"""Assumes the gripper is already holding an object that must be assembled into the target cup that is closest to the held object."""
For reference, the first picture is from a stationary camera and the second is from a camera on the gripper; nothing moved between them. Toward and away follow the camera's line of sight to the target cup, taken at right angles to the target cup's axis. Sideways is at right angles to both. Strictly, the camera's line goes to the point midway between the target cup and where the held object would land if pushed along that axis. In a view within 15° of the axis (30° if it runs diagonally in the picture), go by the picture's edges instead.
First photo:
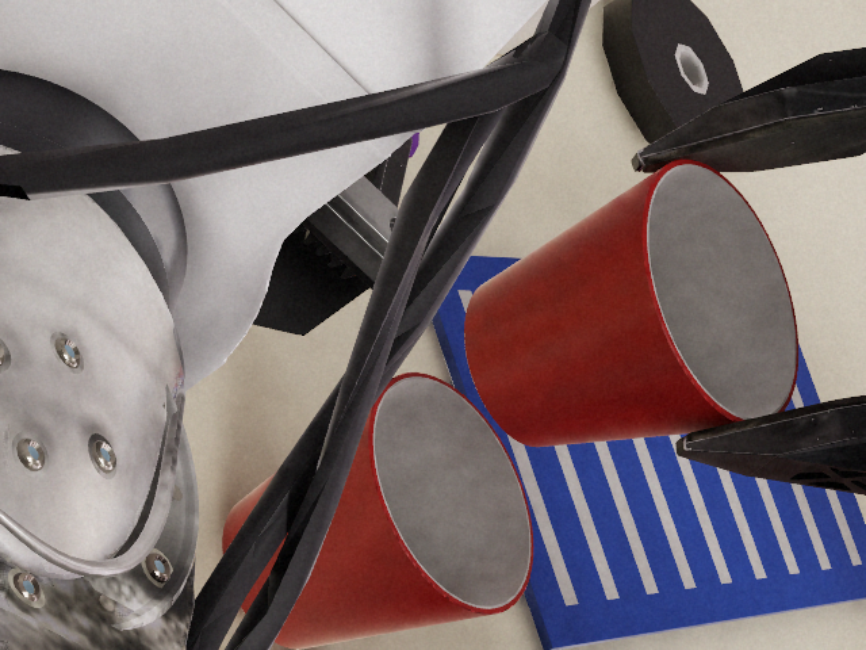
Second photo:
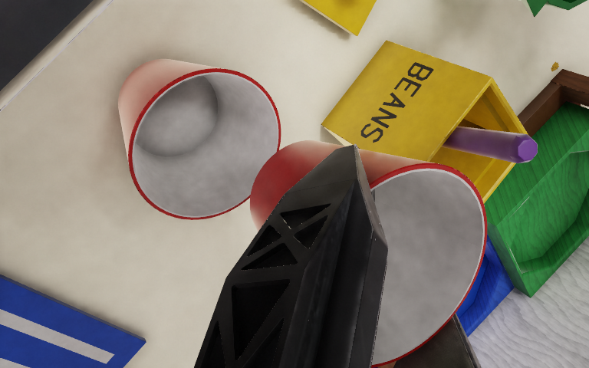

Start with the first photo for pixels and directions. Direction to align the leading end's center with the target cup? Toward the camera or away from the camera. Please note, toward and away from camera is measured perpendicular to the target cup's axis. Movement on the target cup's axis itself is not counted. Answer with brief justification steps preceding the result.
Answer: The first photo: leading end at x=516, y=363, target cup at x=454, y=491
The second photo: leading end at x=301, y=194, target cup at x=210, y=148
Let g be the gap along the axis, d the offset away from the first photo's camera, and s the offset downward in the first photo
s ≈ -18.3 mm
In the first photo it looks 22.2 mm out along the axis: 0.85 g + 0.53 d + 0.01 s = 22.2
In the second photo it looks -9.6 mm across the axis (down is positive): 0.97 d + 0.26 s = -9.6
Solving: g = 29.4 mm, d = -5.0 mm
Answer: away
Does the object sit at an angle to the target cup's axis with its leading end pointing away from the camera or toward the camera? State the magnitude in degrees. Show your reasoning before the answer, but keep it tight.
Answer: Leading end at x=516, y=363
50 mm back along its center line: x=723, y=291
If it were straight, that would be at x=719, y=266
The difference has a component of 5.2 px toward the camera
At about 2.25 px/mm, that's 5.2 / 2.25 = 2.3 mm
Its rear end leans asin(2.3 / 50) = 3° that way, so its leading end points away from the camera
Answer: away, 3°
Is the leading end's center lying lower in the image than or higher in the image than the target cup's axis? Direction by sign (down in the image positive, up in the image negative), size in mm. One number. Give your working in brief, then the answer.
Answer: Leading end at x=516, y=363, target cup at x=454, y=491
Gap along the axis ≈ 29.6 mm
Pushed straight in, it lands at x=405, y=417
Its miss has a component of 88.0 px up in the image
Scale that way ≈ 4.82 px/mm
Offset = 88.0 / 4.82 = 18.3 mm
Answer: -18.3
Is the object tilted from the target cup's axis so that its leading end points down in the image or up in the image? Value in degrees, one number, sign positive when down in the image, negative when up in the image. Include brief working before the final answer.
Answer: Leading end at x=516, y=363
50 mm back along its center line: x=723, y=291
If it were straight, that would be at x=719, y=266
The difference has a component of 25.4 px down in the image
At about 5.19 px/mm, that's 25.4 / 5.19 = 4.9 mm
Its rear end leans asin(4.9 / 50) = 6° that way, so its leading end points up in the image
Answer: -6
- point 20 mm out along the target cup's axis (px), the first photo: x=529, y=456
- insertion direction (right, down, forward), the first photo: [-0.77, 0.38, 0.52]
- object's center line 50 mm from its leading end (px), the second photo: x=402, y=272
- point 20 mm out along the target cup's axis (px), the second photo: x=236, y=173
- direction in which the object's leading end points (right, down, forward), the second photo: [-0.46, -0.35, 0.81]
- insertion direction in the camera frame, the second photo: [-0.51, -0.43, 0.75]
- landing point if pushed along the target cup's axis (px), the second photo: x=258, y=157
